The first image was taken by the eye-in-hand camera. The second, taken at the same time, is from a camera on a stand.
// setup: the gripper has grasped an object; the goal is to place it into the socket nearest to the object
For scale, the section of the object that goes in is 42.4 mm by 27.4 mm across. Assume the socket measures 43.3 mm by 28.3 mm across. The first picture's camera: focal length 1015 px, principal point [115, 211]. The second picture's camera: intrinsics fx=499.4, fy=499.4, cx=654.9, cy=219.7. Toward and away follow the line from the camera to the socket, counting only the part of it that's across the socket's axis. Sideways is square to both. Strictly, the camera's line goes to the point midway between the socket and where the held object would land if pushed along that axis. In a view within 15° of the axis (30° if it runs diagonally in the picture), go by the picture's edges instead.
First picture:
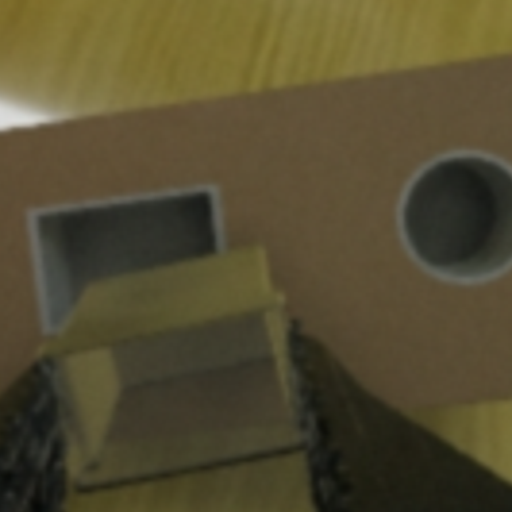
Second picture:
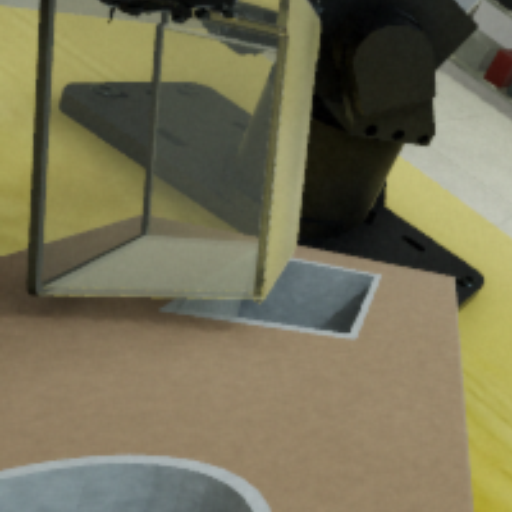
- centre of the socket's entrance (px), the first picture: [129, 260]
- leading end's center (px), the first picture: [189, 317]
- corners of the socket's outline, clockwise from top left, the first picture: [35, 215], [209, 191], [225, 307], [51, 328]
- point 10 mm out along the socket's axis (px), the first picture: [124, 264]
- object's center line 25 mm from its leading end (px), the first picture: [184, 349]
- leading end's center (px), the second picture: [195, 270]
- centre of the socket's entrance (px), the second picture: [296, 288]
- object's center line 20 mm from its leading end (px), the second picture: [203, 169]
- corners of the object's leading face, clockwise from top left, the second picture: [25, 303], [142, 242], [296, 251], [261, 307]
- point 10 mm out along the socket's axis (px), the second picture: [308, 247]
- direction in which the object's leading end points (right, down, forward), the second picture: [-0.18, 0.98, 0.11]
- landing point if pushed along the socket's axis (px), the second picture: [188, 293]
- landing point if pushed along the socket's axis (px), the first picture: [190, 314]
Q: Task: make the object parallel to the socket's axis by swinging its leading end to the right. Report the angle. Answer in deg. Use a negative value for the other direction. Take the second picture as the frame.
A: -8
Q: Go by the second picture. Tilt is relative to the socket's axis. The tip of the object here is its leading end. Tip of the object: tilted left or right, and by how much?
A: Right by 8°
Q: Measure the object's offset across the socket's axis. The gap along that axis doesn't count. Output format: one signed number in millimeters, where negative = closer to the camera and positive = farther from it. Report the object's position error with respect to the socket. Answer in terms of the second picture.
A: -9.6
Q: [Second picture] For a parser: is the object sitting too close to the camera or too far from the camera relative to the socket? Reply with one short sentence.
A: It is too close to the camera.
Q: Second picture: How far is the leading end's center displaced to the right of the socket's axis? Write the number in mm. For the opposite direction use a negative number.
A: -17.4
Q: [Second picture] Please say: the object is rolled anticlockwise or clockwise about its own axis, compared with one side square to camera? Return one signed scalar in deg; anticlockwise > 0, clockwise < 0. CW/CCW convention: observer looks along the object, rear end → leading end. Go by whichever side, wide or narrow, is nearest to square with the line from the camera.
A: -13
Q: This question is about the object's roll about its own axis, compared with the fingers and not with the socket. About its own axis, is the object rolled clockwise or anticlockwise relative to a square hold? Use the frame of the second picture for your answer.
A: anticlockwise
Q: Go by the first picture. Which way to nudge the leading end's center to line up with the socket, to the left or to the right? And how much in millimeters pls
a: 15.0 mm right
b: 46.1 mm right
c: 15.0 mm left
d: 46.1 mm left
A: c
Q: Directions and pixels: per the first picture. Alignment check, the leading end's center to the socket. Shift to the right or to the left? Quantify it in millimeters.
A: left, 15.0 mm
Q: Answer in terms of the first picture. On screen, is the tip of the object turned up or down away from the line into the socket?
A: up
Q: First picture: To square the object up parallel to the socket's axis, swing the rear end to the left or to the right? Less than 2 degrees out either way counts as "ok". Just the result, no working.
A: ok
